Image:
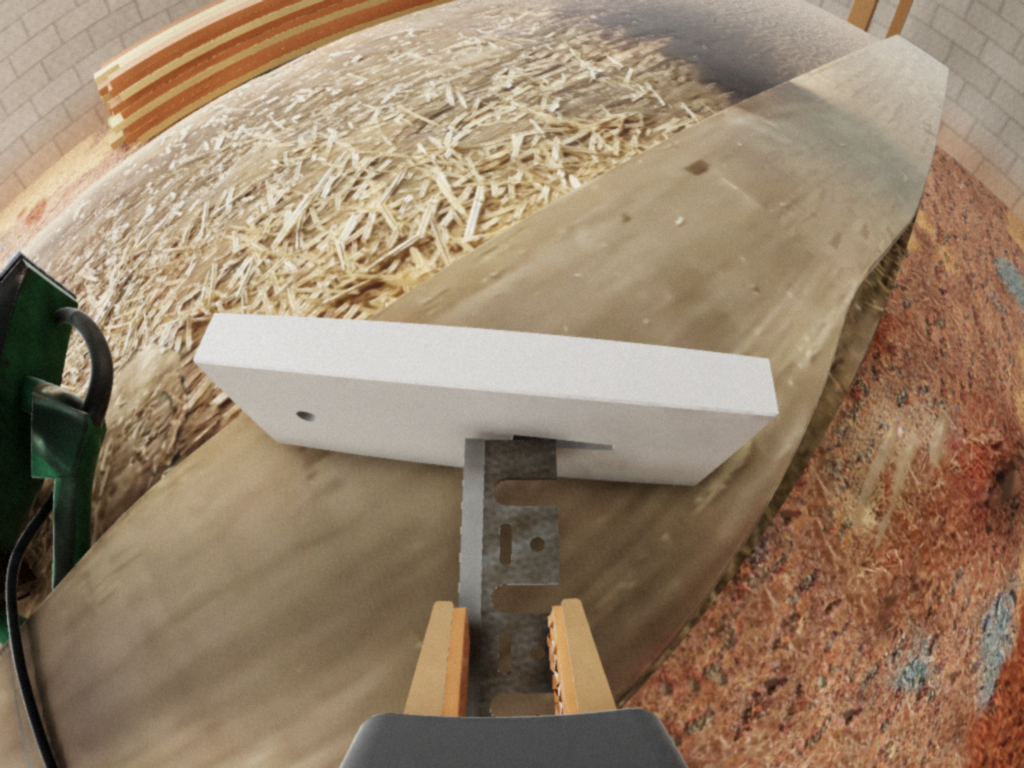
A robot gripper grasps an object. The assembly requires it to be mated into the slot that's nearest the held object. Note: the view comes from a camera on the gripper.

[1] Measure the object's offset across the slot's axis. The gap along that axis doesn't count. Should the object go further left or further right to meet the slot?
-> right
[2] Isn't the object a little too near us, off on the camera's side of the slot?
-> Yes
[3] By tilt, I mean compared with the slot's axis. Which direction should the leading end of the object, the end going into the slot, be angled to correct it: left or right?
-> right
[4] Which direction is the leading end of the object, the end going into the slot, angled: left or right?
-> left
